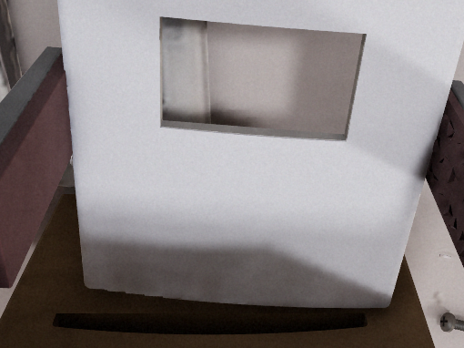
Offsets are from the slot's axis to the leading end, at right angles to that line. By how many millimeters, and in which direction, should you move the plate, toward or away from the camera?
5 mm toward the camera
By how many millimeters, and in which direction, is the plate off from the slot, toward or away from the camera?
5 mm away from the camera
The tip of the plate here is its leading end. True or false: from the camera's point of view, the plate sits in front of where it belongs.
False
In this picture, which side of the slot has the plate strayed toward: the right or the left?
It has strayed toward the right.
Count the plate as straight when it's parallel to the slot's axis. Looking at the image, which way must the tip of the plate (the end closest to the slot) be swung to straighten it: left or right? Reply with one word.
right
